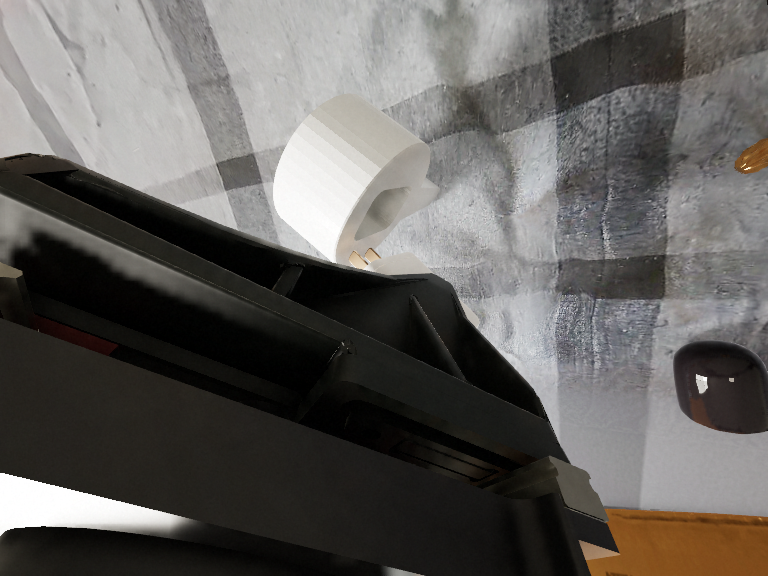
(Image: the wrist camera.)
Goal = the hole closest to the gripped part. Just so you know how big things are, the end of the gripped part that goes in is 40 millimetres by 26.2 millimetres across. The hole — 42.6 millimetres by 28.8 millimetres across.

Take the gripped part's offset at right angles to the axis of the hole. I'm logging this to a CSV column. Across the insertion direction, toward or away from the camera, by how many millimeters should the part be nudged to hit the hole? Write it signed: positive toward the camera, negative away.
-7.4

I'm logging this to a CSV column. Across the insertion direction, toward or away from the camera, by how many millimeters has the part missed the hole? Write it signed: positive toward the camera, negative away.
7.4

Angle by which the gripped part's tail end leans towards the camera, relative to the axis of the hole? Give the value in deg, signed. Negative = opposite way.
7.1

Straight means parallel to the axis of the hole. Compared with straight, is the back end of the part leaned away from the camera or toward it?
Toward the camera

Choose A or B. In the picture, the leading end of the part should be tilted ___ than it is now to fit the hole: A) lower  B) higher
A

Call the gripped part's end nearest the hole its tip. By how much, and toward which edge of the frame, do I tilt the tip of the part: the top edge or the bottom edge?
5.4° toward the bottom edge

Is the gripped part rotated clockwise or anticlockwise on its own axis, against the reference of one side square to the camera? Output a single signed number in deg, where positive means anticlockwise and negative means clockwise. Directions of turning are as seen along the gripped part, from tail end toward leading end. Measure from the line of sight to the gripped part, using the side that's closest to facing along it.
31.9

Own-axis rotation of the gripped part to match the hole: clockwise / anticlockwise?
anticlockwise

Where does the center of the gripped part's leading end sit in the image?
[359, 252]

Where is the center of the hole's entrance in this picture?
[384, 212]

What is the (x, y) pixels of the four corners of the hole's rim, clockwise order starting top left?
[378, 190], [415, 185], [389, 227], [350, 243]

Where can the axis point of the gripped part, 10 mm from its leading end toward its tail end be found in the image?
[372, 266]

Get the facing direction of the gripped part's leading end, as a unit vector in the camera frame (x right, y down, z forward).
[-0.66, -0.71, 0.25]

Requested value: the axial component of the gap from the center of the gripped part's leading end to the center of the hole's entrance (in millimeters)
4.9 mm

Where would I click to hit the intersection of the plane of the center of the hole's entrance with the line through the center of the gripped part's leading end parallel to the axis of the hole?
[352, 246]

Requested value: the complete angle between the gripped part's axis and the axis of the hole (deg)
8.9°
